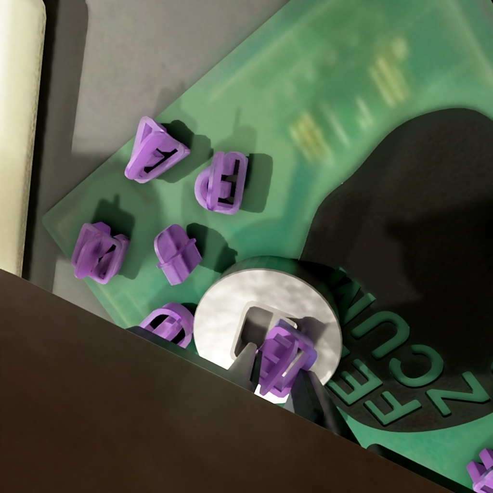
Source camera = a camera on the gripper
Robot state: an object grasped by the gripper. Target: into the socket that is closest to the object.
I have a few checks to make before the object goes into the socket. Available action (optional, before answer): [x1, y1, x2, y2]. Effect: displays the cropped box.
[210, 240, 370, 400]
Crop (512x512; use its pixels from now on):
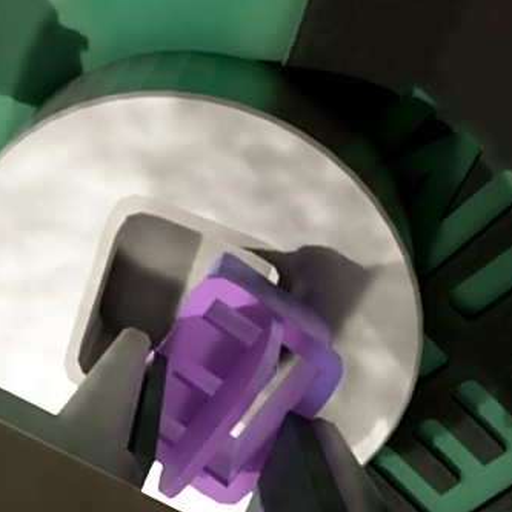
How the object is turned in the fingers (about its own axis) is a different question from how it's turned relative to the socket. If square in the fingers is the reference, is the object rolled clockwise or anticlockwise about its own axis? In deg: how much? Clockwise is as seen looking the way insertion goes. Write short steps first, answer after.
Across its leading end, its midline runs from (176, 311) to (286, 388)
Square in the fingers, that would run from (170, 321) to (292, 379)
So it's rolled about 11° clockwise
Final answer: clockwise, 11°
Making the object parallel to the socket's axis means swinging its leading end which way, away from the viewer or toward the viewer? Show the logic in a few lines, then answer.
If it were straight, the object would be seen about 33° from end-on
It's seen about 29° from end-on
Its rear end leans 33 - 29 = 4° toward the viewer, so its leading end points away from the viewer
Final answer: toward
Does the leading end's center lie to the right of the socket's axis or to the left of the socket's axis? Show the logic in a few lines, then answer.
Leading end at (231, 349), socket at (172, 320)
Gap along the axis ≈ 3.5 mm
Pushed straight in, it lands at (233, 336)
Its miss has a component of 63.1 px to the right
Scale that way ≈ 7.1 px/mm
Offset = 63.1 / 7.1 = 8.9 mm
Final answer: right
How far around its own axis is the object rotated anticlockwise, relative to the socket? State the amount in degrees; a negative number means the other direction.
-14
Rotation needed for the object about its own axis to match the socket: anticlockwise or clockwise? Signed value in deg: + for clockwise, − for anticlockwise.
-14
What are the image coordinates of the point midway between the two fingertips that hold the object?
(196, 459)
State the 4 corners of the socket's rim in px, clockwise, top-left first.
(126, 203), (287, 266), (216, 433), (66, 371)
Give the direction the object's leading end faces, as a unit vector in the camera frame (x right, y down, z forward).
[0.21, -0.18, 0.96]
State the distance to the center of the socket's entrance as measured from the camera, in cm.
15.1 cm
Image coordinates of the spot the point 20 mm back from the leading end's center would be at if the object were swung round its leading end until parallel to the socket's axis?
(213, 443)
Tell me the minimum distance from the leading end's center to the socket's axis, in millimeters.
8.9 mm
